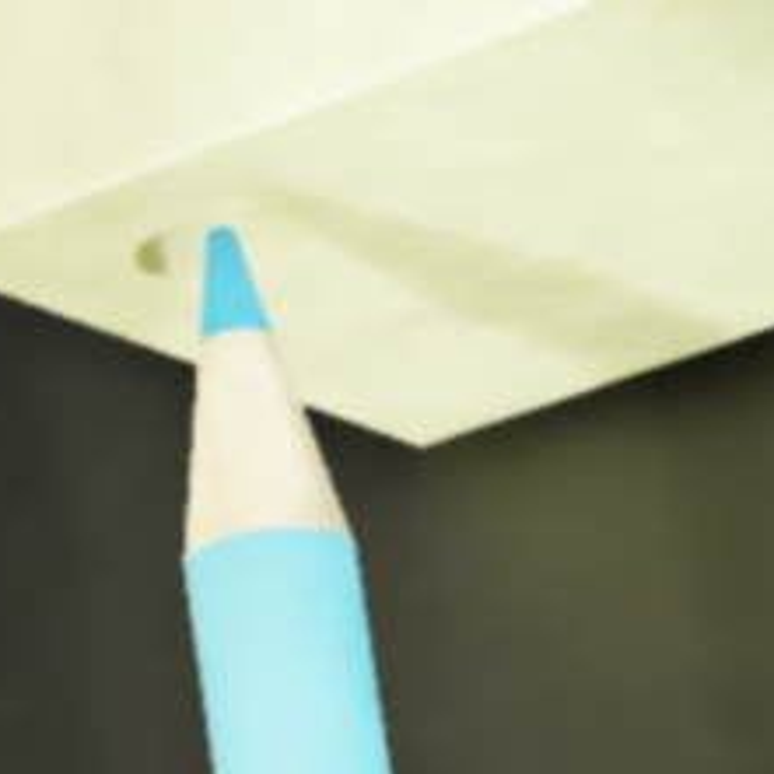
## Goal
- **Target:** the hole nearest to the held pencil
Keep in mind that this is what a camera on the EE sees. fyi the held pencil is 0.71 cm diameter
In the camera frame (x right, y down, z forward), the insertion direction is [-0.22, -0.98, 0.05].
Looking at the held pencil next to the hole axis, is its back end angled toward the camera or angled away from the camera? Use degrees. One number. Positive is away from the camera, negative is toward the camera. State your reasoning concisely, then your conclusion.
If it were straight, the held pencil would be seen about 70° from end-on
It's seen about 66° from end-on
Its back end leans 70 - 66 = 4° toward the camera, so its leading end points away from the camera
Final answer: -4

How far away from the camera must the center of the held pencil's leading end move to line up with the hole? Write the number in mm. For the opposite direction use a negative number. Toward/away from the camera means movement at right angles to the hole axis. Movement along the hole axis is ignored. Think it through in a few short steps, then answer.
Leading end at (220, 226), hole at (219, 245)
Gap along the axis ≈ 2.5 mm
Pushed straight in, it lands at (207, 169)
Its miss has a component of 76.8 px toward the camera
Scale that way ≈ 8.24 px/mm
Offset = 76.8 / 8.24 = 9.3 mm
Final answer: 9.3

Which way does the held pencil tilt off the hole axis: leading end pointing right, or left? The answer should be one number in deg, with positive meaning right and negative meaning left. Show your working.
Leading end at (220, 226)
20 mm back along its center line: (288, 682)
If it were straight, that would be at (319, 687)
The difference has a component of 28.7 px left
At about 24.24 px/mm, that's 28.7 / 24.24 = 1.2 mm
Its back end leans asin(1.2 / 20) = 3° that way, so its leading end points right
Final answer: 3

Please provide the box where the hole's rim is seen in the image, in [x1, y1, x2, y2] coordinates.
[133, 211, 305, 277]

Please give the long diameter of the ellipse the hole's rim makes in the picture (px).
174

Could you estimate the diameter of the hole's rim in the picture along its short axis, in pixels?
60

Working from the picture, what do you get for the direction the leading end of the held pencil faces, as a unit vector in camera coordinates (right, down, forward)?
[-0.16, -0.98, 0.13]

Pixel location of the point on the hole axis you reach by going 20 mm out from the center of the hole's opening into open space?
(313, 680)

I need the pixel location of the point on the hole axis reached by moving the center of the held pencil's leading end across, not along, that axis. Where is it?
(231, 299)
